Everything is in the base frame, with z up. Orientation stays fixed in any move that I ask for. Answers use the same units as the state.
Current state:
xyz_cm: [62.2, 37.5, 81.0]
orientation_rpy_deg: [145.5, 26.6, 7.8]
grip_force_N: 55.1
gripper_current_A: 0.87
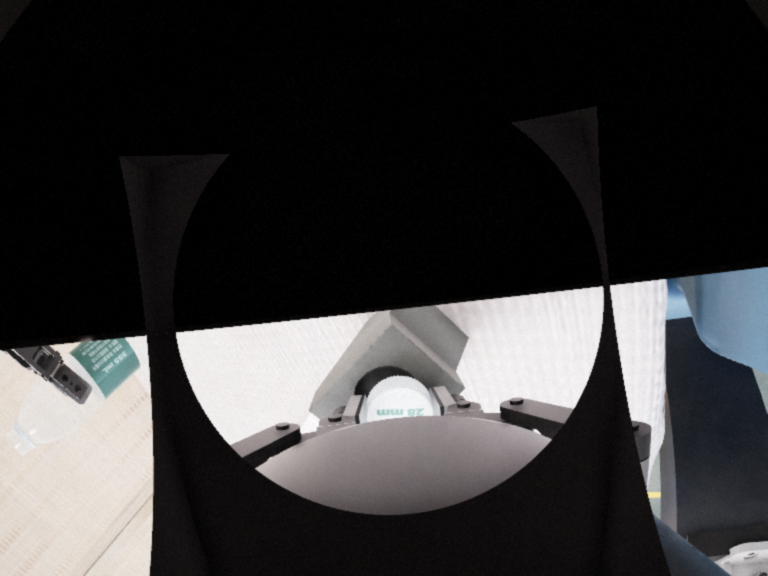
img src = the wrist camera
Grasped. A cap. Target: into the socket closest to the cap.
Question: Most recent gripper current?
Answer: 0.87 A
